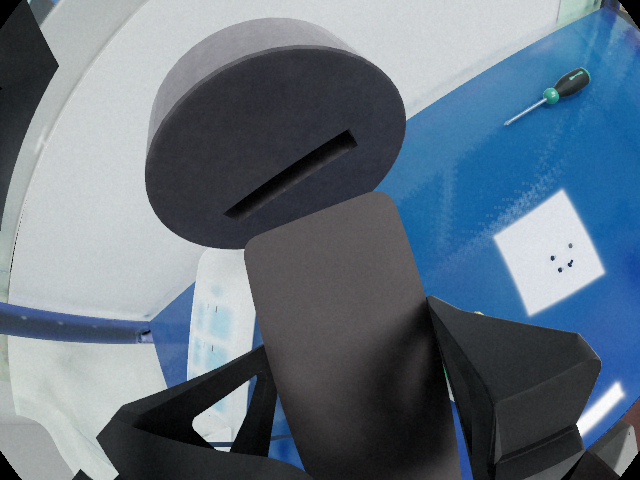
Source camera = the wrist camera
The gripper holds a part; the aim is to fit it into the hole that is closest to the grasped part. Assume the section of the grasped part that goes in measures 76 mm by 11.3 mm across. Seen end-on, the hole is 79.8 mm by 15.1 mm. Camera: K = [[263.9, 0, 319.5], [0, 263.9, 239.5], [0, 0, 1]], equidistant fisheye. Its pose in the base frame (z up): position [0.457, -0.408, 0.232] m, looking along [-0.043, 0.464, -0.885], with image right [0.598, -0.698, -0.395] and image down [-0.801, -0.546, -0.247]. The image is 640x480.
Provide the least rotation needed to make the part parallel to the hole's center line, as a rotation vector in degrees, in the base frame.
[-6, 3, 11]

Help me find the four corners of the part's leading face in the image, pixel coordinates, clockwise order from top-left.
[247, 239], [378, 188], [381, 196], [259, 242]

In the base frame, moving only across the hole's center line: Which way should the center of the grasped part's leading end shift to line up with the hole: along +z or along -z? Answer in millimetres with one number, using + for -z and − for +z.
-1

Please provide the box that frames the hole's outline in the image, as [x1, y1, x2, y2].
[222, 128, 358, 222]

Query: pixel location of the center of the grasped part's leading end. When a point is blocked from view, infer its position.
[312, 218]

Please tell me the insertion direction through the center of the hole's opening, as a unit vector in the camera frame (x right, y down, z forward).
[-0.38, -0.84, 0.40]

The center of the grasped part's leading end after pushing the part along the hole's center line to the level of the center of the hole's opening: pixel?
[293, 177]

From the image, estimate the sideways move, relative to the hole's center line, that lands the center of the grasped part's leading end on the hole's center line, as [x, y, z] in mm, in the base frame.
[-2.5, 1.2, 1.4]

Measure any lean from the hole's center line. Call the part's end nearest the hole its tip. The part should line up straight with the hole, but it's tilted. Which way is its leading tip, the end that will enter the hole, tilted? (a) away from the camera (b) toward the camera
b

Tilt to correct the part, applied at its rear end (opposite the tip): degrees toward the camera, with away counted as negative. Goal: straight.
10°

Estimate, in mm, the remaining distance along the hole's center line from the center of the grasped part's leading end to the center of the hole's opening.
27 mm

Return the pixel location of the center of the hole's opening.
[288, 178]

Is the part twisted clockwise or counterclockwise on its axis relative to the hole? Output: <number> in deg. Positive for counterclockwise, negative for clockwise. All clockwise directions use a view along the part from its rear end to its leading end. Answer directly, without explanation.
-1

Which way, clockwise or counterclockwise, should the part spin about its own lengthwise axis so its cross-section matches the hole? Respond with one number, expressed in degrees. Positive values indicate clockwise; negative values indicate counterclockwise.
-1

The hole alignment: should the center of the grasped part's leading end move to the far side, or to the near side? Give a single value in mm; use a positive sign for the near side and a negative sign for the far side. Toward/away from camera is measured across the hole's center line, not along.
1

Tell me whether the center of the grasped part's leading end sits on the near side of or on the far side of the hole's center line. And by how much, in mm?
1 mm to the far side

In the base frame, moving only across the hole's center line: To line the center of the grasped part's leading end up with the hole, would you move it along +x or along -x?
-x

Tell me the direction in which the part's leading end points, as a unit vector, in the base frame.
[0.59, 0.80, 0.12]

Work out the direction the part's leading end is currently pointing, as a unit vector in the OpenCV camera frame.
[-0.26, -0.94, 0.24]

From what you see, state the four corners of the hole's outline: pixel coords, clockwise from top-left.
[222, 214], [349, 128], [358, 145], [239, 222]

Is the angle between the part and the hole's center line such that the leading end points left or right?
right

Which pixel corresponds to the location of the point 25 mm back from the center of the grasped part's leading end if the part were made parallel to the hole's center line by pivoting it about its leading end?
[333, 264]

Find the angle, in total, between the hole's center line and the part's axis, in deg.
13
